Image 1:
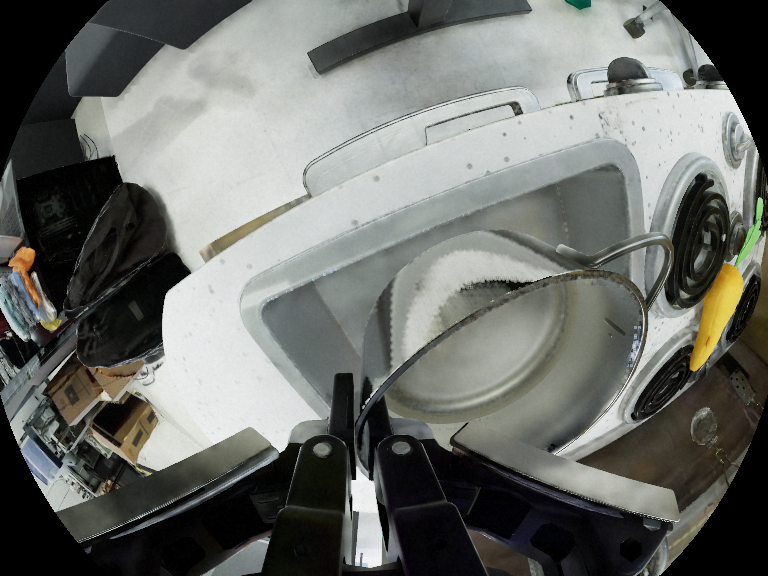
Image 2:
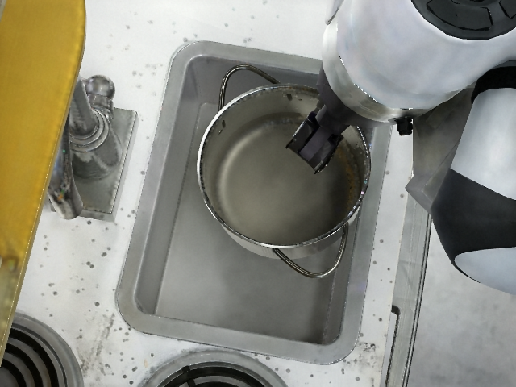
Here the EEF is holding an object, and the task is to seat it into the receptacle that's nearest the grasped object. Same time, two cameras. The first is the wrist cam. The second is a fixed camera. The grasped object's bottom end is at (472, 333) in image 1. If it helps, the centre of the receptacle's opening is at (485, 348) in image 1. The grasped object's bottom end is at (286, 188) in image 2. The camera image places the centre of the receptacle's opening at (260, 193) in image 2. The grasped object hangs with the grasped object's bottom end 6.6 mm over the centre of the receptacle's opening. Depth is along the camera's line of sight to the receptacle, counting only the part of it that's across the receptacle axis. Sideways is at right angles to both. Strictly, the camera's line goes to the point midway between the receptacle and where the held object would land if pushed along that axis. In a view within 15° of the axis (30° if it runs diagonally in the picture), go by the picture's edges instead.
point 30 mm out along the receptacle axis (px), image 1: (500, 384)
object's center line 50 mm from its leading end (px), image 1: (512, 405)
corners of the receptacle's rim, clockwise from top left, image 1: (251, 308), (621, 159), (621, 360), (372, 452)
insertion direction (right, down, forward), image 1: [0.02, -0.45, 0.89]
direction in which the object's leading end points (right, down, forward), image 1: [-0.10, -0.46, 0.88]
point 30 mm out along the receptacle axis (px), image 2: (261, 178)
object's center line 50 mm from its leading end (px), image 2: (284, 169)
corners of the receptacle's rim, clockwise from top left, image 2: (190, 52), (380, 84), (337, 348), (131, 310)
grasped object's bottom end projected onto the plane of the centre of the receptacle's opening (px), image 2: (286, 192)
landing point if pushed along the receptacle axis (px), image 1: (469, 326)
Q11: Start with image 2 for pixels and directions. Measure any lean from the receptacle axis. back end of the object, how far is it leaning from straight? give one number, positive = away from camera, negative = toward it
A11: -5.2°
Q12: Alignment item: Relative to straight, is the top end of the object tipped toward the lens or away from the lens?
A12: The top end is tipped 5.2° toward the lens.
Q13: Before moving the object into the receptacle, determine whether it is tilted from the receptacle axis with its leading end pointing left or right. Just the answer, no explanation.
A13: right
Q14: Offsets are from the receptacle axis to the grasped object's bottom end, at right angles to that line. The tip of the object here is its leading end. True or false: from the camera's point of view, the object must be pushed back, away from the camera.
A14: False
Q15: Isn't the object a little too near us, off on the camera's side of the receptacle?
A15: No
